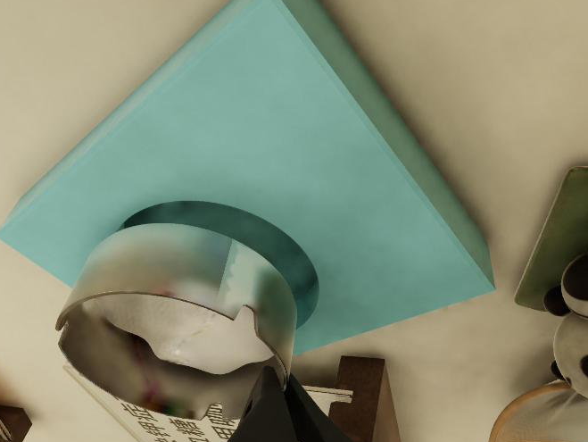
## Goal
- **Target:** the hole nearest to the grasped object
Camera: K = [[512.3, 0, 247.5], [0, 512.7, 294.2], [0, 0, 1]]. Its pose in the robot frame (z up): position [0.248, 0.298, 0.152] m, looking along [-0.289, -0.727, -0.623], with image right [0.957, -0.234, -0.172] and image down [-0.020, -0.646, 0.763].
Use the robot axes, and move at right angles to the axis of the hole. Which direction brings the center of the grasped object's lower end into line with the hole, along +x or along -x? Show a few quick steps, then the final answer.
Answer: Move right ≈ 6.1 mm, along [0.88, -0.47, 0.00]
Move to the far side ≈ -0.1 mm, along [-0.47, -0.88, 0.00]
x: 6.1 × 0.88 + -0.1 × -0.47 = 5.4 mm
Answer: +x
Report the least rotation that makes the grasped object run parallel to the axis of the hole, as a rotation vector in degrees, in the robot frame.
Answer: [0, 0, 0]
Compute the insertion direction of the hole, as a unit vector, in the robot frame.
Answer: [0.00, 0.00, -1.00]
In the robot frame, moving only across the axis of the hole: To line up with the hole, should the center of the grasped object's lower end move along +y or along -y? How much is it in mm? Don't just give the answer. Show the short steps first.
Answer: Move right ≈ 6.1 mm, along [0.88, -0.47, 0.00]
Move to the far side ≈ -0.1 mm, along [-0.47, -0.88, 0.00]
y: 6.1 × -0.47 + -0.1 × -0.88 = -2.8 mm
Answer: -y, 2.8 mm
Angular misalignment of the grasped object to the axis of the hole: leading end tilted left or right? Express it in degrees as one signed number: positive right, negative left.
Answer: 0
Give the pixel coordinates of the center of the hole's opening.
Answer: (213,283)
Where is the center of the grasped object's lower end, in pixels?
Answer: (191,299)
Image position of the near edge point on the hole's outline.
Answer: (237,208)
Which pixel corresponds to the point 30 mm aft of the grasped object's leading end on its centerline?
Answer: (171,366)
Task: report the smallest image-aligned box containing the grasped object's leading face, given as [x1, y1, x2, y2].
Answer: [88, 221, 296, 357]
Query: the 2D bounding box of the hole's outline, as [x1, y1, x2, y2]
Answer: [110, 200, 318, 344]
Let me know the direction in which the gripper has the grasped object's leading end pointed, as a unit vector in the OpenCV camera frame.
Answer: [0.17, -0.77, 0.62]
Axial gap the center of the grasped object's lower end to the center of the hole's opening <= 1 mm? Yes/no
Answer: no
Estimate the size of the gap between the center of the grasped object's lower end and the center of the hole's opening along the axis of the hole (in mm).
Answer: 10.8 mm
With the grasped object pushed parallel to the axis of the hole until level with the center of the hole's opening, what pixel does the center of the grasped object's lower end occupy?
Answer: (198,278)
